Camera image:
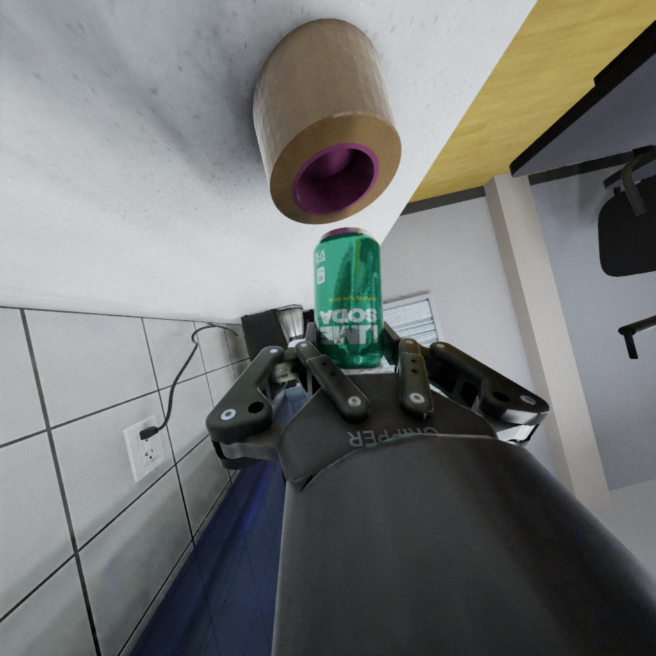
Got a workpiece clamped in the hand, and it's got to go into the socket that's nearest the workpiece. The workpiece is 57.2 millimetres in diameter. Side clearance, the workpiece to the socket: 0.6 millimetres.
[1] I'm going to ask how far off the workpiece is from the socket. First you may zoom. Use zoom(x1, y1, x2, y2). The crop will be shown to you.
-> zoom(60, 80, 460, 480)
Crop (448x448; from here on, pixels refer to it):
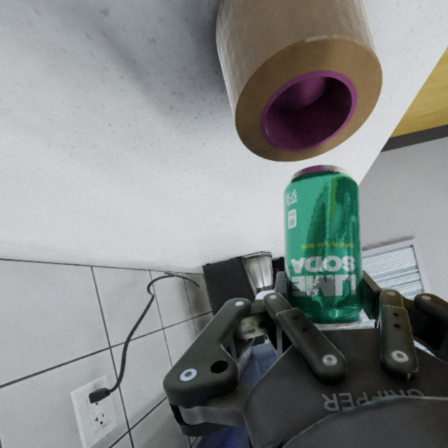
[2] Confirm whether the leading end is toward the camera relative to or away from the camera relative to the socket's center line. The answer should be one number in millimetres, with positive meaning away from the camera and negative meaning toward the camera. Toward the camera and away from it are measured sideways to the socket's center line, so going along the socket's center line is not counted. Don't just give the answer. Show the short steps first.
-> Leading end at (319,181), socket at (308,119)
Gap along the axis ≈ 32.8 mm
Pushed straight in, it lands at (309,140)
Its miss has a component of 20.0 px away from the camera
Scale that way ≈ 0.92 px/mm
Offset = 20.0 / 0.92 = 21.7 mm
Answer: +21.7
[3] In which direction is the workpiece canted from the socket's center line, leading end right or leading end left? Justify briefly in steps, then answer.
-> Leading end at (319,181)
50 mm back along its center line: (322,246)
If it were straight, that would be at (335,245)
The difference has a component of 13.0 px left
At about 1.33 px/mm, that's 13.0 / 1.33 = 9.8 mm
Its back end leans asin(9.8 / 50) = 11° that way, so its leading end points right
Answer: Right
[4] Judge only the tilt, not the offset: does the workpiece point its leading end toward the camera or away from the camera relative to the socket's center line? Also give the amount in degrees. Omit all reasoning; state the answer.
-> Away, 4°
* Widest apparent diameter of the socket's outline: 93 px
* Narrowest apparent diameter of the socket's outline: 63 px
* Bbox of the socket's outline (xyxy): [264, 76, 351, 148]
